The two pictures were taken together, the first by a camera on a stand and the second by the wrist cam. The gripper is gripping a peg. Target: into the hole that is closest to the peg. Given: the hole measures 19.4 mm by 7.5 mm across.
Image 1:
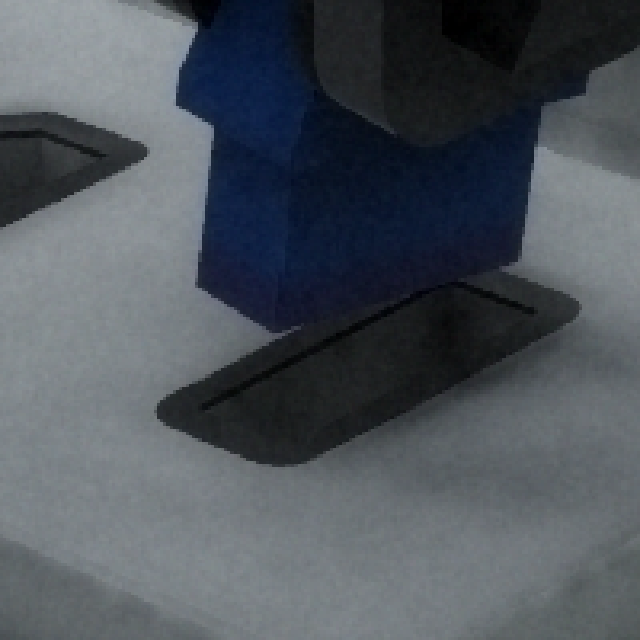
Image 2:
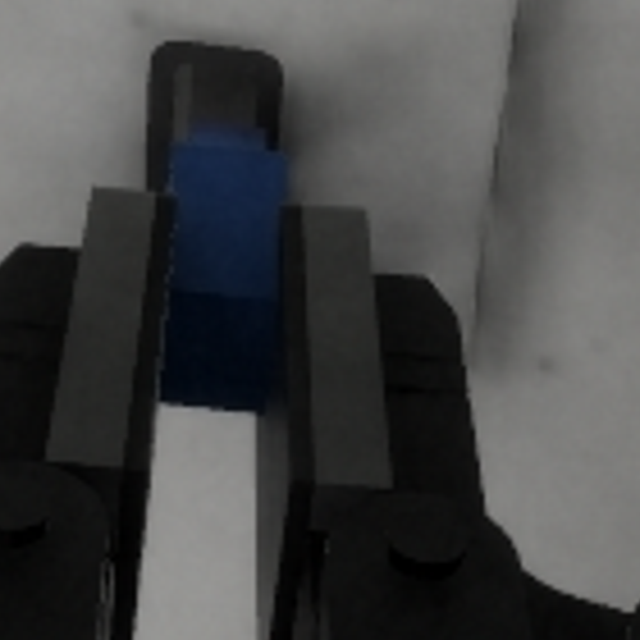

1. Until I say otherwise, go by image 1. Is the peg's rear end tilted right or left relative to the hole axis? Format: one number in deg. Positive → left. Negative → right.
-12
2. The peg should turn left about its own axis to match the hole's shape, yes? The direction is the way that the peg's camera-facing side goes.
no
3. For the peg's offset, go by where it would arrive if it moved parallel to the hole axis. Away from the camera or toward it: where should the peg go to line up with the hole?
Away from it
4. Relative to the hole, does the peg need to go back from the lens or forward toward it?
Back from the lens, 3 mm.
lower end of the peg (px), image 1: (359, 273)
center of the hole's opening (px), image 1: (370, 358)
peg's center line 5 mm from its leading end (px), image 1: (371, 189)
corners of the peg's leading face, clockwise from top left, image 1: (193, 285), (441, 215), (521, 261), (273, 334)
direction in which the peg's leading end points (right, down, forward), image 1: [-0.14, 0.90, 0.41]
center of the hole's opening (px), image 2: (210, 164)
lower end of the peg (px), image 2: (218, 220)
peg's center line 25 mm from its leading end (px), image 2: (215, 343)
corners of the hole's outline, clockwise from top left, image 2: (174, 63), (259, 73), (244, 261), (164, 250)
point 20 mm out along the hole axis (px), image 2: (171, 283)
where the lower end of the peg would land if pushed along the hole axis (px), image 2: (229, 184)
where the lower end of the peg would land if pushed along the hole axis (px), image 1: (370, 380)
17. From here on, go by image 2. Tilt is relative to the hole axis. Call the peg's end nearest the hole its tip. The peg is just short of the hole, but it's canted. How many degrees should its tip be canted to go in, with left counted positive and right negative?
-6°
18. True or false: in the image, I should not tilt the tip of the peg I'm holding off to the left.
True
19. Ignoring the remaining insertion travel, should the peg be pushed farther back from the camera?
No.
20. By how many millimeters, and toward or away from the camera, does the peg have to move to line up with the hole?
1 mm toward the camera.
